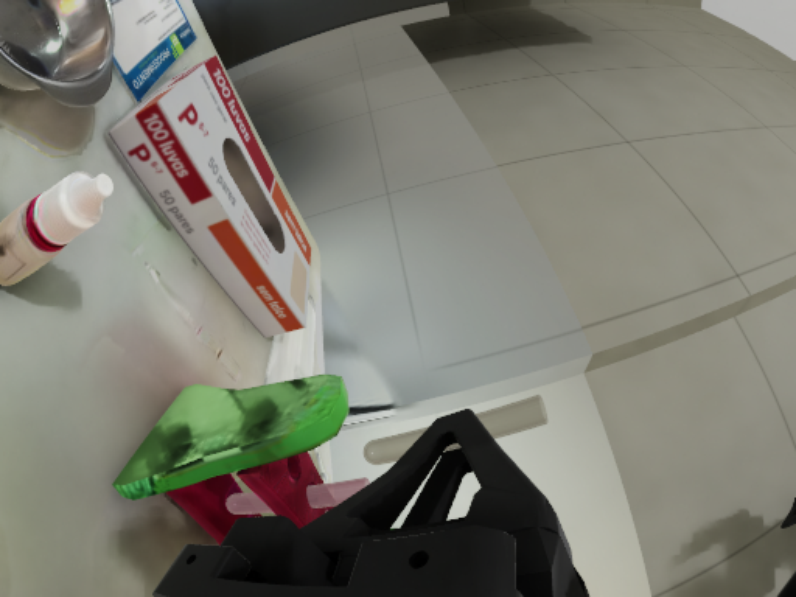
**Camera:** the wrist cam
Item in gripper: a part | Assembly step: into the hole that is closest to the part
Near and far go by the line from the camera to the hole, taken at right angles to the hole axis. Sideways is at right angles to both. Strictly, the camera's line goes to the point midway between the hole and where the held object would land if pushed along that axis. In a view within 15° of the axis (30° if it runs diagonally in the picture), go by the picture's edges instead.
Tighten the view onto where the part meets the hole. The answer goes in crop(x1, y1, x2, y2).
crop(270, 360, 460, 550)
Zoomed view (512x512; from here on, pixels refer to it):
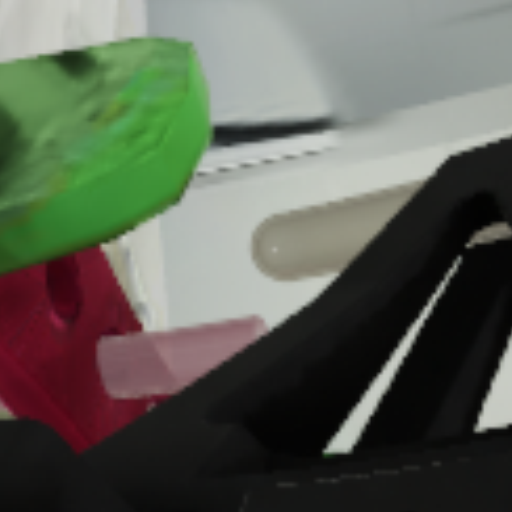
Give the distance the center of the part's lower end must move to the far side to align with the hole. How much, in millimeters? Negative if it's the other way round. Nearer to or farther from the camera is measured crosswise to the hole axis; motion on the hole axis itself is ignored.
-4.8
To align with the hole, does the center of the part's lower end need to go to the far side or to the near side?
near side
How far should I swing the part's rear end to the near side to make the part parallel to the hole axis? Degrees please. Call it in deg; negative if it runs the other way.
-19
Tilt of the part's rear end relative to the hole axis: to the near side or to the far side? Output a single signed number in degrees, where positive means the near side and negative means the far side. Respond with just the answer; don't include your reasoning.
19
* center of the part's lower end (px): (256, 253)
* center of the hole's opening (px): (64, 281)
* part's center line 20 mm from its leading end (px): (366, 230)
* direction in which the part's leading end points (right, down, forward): [-0.85, 0.36, 0.39]
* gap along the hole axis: 31.3 mm
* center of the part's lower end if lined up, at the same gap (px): (248, 253)
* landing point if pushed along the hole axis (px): (77, 280)
